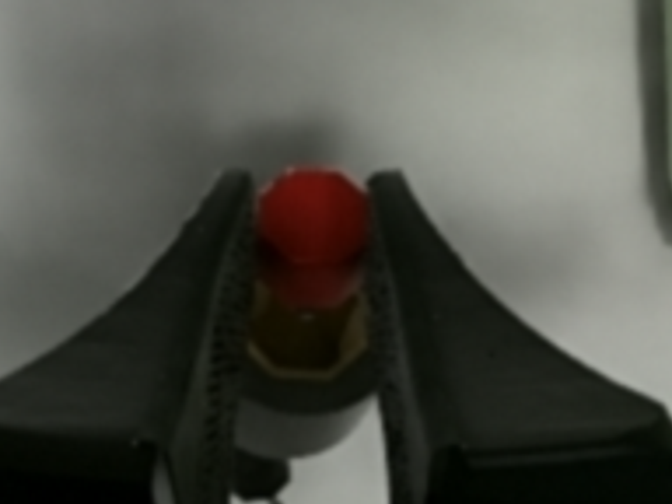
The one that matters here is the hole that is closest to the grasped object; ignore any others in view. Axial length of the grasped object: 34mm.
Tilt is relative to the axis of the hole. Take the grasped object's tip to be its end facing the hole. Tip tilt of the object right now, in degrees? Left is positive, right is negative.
-6°

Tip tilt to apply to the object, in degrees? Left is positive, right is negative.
+6°
